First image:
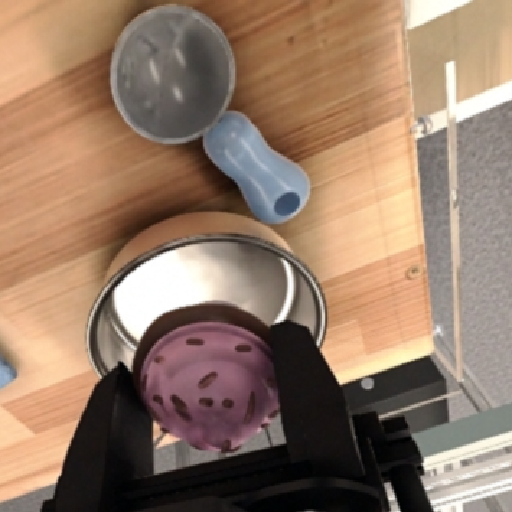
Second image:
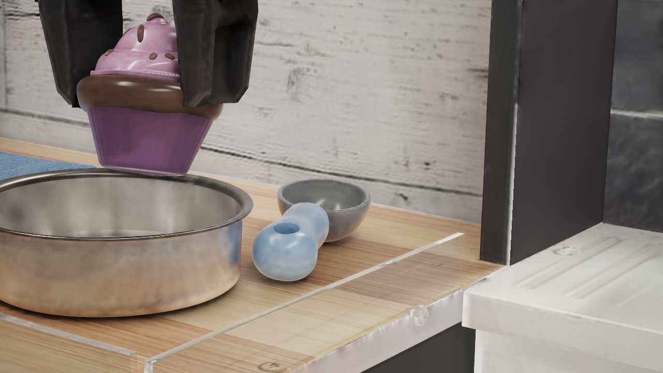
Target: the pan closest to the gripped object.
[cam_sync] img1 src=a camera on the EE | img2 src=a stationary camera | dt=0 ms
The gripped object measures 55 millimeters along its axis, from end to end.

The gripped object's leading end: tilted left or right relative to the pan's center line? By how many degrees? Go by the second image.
left, 7.0°

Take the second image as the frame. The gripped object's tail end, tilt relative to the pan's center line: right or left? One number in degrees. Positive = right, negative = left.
7.0

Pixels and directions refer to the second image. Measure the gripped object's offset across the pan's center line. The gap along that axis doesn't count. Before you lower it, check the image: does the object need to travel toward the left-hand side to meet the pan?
Yes

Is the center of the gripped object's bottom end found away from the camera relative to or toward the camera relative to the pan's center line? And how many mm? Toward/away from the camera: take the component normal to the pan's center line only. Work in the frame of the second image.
away, 4.6 mm

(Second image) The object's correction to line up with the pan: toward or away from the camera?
Toward

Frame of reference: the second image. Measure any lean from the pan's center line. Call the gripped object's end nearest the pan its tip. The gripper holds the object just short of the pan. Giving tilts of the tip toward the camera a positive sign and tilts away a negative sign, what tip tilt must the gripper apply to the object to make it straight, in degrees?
-15.7°

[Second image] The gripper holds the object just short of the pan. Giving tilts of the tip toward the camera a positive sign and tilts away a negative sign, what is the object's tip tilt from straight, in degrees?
+15.7°
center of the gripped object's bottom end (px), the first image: x=216, y=335
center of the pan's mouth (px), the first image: x=211, y=339
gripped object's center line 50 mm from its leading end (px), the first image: x=206, y=425
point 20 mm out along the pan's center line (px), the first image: x=218, y=376
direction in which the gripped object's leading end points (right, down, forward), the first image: [0.09, -0.45, 0.89]
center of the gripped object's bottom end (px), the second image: x=142, y=171
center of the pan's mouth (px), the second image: x=111, y=203
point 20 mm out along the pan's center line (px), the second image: x=110, y=146
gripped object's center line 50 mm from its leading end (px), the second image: x=158, y=29
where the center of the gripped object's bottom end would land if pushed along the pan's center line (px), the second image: x=143, y=199
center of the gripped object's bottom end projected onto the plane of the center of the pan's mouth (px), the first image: x=212, y=317
